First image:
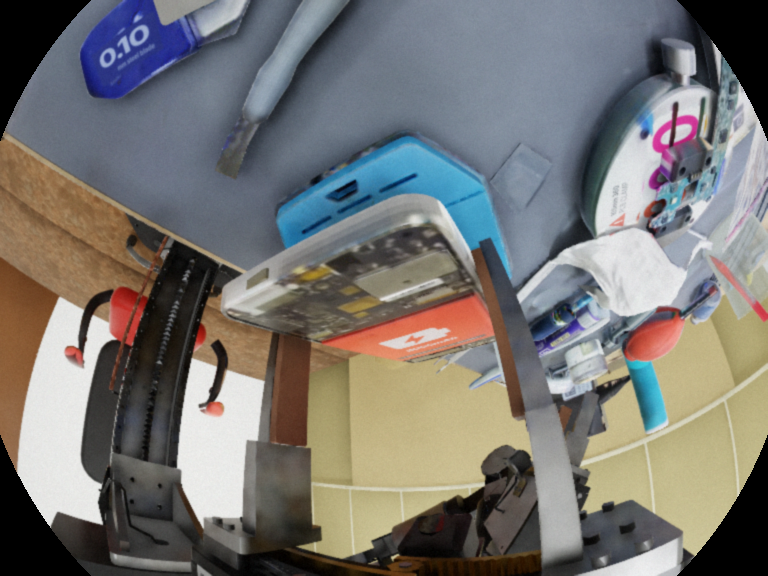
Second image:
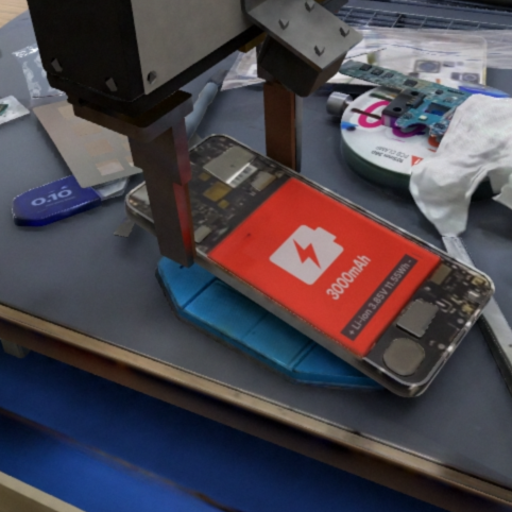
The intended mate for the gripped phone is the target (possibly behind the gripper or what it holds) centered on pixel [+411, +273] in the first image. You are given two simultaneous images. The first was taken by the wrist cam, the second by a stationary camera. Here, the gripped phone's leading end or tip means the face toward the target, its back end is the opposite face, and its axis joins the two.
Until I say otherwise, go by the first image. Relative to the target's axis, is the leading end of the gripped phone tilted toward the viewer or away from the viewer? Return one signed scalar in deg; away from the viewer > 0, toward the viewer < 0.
-10

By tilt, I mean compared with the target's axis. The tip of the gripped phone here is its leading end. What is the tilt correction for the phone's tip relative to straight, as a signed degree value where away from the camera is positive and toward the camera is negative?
+10°

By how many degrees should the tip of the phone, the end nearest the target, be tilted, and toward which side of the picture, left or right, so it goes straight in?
3° to the right

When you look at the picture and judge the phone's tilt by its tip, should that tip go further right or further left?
The tip should go further right.

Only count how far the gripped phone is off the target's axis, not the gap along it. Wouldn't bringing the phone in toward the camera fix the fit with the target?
Yes

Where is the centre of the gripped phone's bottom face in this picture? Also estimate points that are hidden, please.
[416, 315]

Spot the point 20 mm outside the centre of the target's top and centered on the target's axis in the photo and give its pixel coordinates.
[417, 310]

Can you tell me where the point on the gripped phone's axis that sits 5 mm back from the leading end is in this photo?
[418, 326]

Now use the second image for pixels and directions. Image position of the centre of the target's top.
[294, 279]

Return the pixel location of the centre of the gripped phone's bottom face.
[298, 252]

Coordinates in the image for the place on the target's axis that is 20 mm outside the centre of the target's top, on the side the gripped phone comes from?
[293, 246]

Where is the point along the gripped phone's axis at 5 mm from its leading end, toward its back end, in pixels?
[300, 244]

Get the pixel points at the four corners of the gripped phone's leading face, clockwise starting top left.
[117, 213], [215, 137], [495, 294], [412, 407]

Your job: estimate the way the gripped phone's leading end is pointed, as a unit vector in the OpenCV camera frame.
[-0.02, 0.68, 0.73]

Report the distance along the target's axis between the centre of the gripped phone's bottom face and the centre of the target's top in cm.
2.02 cm

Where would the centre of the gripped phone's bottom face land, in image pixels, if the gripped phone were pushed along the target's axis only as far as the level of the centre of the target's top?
[298, 285]

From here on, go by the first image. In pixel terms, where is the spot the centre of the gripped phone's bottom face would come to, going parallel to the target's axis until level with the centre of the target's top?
[411, 279]

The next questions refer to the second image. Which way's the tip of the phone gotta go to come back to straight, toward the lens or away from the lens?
Toward

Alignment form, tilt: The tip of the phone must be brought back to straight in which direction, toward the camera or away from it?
The tip must be brought back 7° toward the camera.
